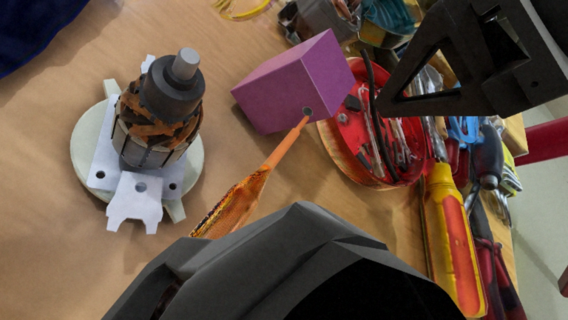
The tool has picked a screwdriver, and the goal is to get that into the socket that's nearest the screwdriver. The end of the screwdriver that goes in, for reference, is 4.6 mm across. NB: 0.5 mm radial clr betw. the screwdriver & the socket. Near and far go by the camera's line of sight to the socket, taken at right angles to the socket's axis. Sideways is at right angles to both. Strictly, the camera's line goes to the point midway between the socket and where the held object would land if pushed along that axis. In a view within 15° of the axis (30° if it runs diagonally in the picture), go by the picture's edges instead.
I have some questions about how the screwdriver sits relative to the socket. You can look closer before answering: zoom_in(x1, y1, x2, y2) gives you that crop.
zoom_in(260, 70, 360, 170)
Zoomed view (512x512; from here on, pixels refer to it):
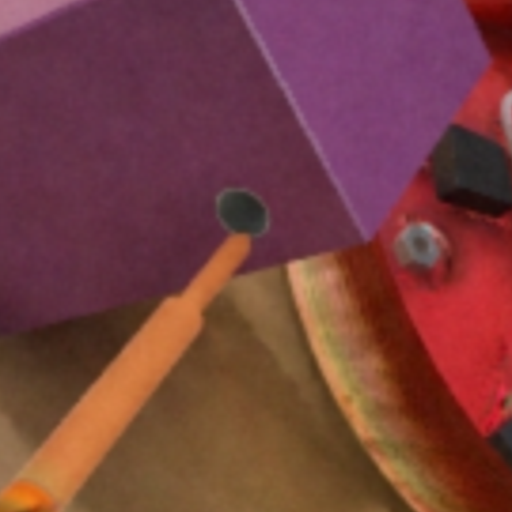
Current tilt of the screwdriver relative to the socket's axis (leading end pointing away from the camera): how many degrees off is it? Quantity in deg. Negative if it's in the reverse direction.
3
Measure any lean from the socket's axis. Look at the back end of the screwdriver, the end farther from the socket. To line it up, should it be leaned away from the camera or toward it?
Away
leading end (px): (246, 235)
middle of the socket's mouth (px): (242, 213)
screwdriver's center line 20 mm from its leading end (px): (157, 345)
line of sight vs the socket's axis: 43°
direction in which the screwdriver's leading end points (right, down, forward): [0.46, -0.61, 0.64]
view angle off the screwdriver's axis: 40°
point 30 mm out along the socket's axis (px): (101, 392)
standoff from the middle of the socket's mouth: 2 mm
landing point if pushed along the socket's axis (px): (255, 223)
